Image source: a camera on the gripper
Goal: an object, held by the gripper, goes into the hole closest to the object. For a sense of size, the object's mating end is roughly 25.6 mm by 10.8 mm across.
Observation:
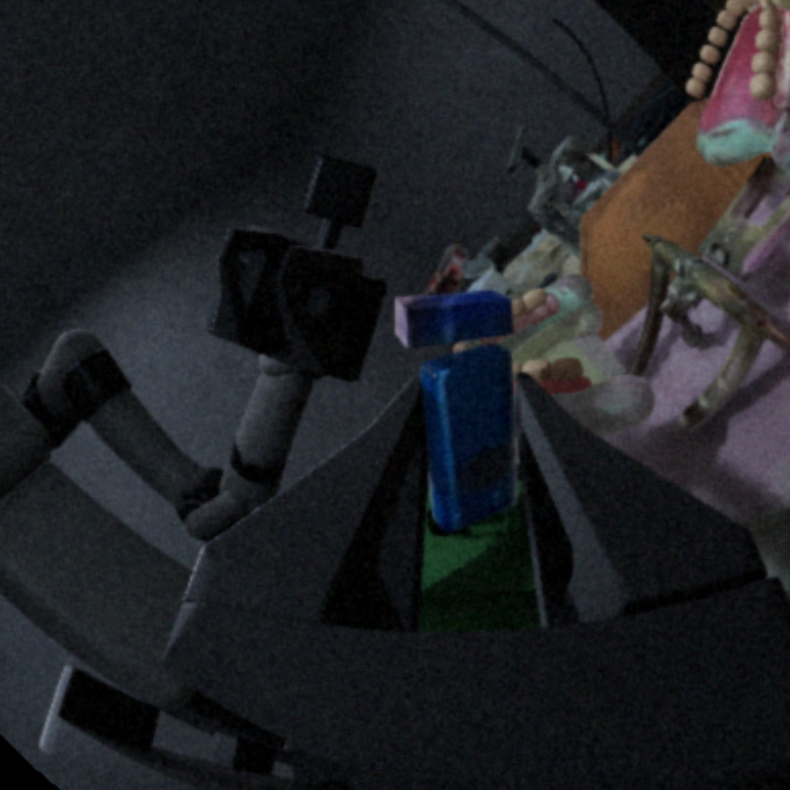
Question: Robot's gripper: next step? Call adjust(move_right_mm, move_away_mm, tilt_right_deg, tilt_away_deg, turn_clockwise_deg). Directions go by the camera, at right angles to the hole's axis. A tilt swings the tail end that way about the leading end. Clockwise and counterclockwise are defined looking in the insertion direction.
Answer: adjust(-0.2, 0.0, 1, -2, 24)
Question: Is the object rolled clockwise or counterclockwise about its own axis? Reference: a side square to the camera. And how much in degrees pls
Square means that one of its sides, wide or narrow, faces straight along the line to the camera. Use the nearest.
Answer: 34° counterclockwise
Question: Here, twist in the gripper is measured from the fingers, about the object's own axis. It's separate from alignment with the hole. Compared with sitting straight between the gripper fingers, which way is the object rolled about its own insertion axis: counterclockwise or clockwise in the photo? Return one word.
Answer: counterclockwise
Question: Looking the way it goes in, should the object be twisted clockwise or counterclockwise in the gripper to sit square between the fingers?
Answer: It should be twisted clockwise in the gripper.
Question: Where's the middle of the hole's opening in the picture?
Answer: (473, 518)
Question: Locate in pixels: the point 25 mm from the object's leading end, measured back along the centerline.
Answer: (477, 446)
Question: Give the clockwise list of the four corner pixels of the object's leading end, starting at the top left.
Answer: (430, 518), (500, 492), (518, 508), (445, 537)
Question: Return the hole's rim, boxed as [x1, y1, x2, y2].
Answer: [427, 501, 521, 536]
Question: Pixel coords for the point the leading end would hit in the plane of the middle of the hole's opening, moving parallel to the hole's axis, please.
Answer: (474, 518)
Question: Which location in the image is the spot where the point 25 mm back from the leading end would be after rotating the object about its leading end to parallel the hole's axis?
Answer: (478, 448)
